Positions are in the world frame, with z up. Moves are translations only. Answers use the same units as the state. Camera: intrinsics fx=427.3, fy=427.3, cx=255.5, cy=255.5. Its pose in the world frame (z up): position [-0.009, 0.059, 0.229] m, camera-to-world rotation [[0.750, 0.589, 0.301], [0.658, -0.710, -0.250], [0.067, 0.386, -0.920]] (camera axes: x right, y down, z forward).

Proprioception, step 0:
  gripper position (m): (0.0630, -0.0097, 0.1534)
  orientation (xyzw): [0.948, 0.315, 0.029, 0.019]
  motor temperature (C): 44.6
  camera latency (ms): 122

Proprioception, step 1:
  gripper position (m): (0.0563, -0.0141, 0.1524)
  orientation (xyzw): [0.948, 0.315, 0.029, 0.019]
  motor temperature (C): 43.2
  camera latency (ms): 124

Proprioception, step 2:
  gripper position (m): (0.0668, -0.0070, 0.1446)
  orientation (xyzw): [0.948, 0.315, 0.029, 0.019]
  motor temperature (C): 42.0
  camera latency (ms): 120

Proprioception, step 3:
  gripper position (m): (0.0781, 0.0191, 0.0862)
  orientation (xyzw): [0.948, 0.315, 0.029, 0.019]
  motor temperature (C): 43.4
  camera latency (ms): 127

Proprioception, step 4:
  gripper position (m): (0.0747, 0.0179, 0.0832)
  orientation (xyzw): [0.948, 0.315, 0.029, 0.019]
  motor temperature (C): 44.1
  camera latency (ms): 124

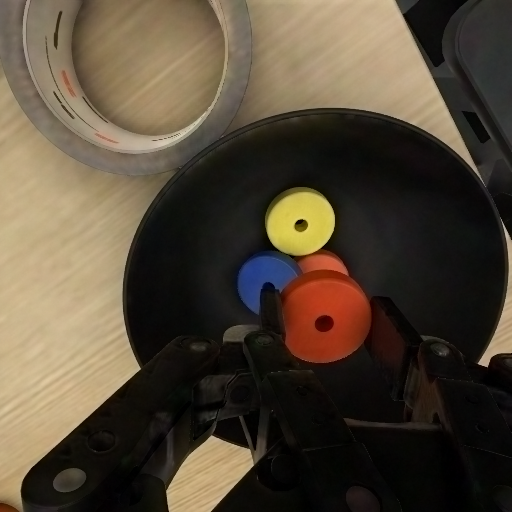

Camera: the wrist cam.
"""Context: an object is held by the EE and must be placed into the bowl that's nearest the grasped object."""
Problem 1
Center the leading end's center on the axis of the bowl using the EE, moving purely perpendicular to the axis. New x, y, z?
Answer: (0.0836, 0.0134, 0.0832)
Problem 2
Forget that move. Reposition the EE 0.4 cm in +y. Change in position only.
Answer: (0.0000, 0.0040, 0.0000)
